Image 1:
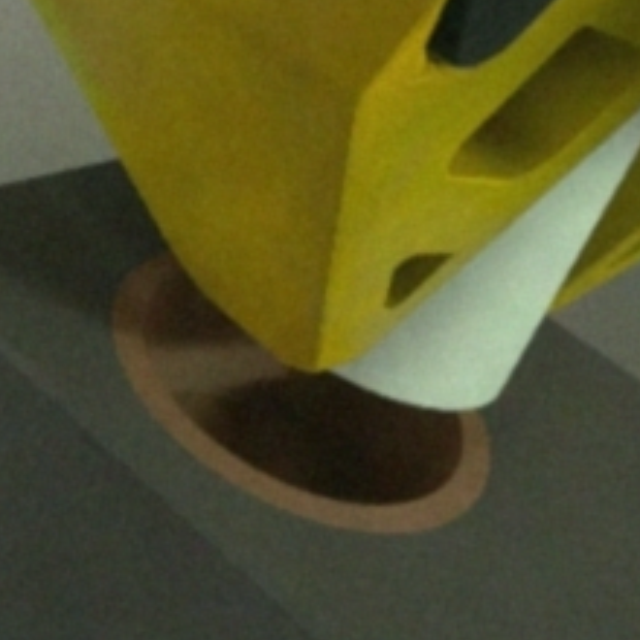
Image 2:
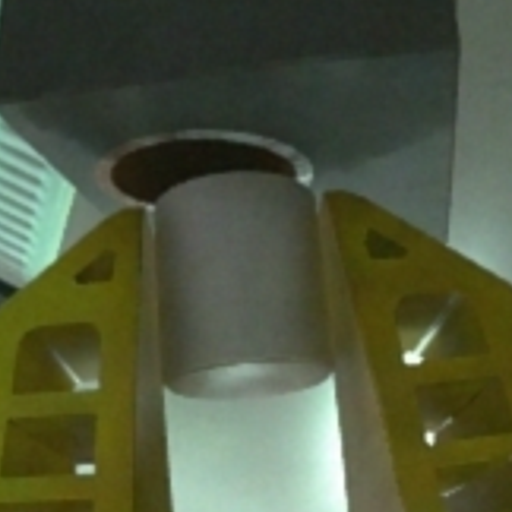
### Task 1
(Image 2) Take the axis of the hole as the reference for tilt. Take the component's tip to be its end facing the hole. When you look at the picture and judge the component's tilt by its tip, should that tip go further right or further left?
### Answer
The tip should go further right.
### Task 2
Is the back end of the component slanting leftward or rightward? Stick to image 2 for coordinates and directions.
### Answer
It slants rightward.
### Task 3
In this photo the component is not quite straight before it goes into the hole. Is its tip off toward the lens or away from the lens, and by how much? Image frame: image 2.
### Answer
Away from the lens, 4°
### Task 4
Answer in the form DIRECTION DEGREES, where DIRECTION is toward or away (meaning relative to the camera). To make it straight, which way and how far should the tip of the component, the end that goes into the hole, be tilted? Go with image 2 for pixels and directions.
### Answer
toward 4
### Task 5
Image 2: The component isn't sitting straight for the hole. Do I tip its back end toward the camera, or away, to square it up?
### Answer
Away
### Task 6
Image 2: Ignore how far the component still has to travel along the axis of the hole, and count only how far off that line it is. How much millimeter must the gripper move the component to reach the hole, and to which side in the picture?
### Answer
5 mm to the left
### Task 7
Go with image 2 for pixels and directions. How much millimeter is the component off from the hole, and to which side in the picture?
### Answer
5 mm to the right
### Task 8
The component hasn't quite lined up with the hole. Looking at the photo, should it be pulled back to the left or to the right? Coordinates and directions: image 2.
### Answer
It should be pulled back to the left.
